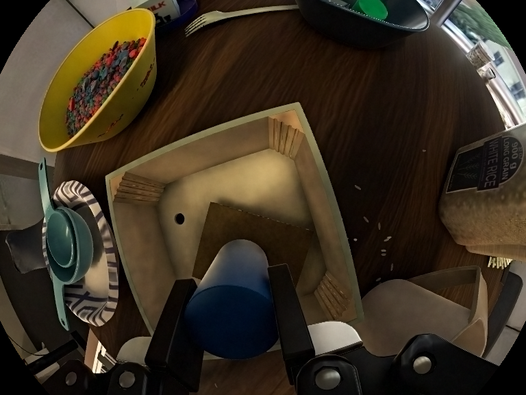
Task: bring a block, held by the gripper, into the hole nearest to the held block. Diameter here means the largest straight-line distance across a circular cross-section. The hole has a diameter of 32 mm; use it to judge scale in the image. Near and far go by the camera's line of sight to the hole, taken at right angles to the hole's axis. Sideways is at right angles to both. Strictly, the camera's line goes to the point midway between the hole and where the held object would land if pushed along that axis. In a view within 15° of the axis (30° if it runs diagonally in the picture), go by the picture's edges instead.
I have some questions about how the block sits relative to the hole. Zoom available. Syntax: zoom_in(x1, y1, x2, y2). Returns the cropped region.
zoom_in(180, 190, 330, 340)
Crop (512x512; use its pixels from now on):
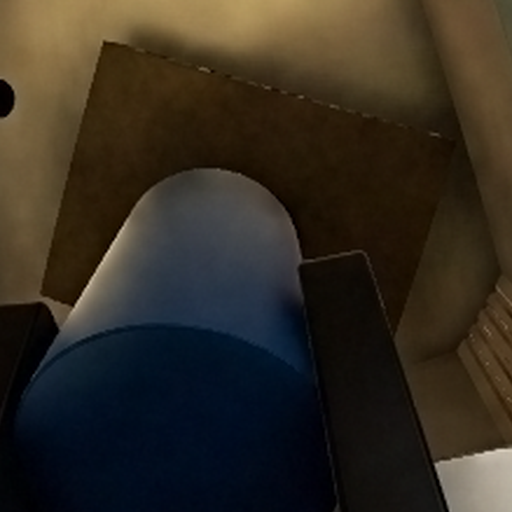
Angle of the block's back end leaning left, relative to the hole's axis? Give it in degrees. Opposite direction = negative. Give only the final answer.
-7
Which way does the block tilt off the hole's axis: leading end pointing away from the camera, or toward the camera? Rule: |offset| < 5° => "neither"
neither
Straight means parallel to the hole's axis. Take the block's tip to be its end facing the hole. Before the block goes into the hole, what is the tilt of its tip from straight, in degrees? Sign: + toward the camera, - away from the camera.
+2°
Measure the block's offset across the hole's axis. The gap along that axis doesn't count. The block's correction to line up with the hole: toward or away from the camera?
Away
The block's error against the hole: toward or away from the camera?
Toward
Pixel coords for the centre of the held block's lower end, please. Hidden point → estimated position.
(210, 253)
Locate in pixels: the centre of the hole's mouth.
(223, 252)
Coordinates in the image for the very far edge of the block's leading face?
(171, 322)
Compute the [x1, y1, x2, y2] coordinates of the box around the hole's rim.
[147, 175, 302, 324]
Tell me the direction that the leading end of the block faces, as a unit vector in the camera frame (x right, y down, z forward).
[-0.05, -0.01, 1.00]
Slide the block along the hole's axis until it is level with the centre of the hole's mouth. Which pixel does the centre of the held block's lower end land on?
(228, 222)
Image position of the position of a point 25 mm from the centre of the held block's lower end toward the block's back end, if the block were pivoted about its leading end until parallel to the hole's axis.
(182, 299)
